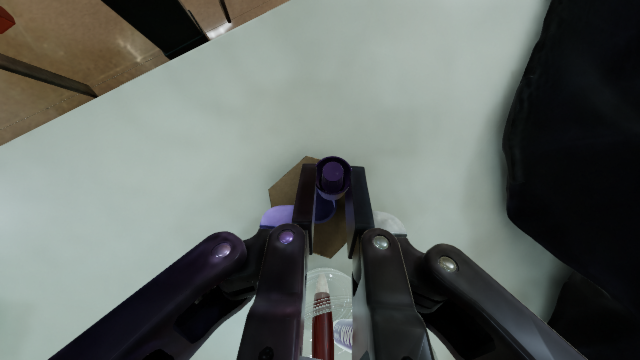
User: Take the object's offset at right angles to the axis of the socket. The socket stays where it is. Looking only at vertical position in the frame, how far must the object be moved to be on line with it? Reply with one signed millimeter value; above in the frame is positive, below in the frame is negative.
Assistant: -9.3 mm
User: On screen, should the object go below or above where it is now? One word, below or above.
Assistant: below
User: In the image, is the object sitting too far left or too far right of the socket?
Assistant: Right
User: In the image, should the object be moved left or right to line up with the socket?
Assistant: Left
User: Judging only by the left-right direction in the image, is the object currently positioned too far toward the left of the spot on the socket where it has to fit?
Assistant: No
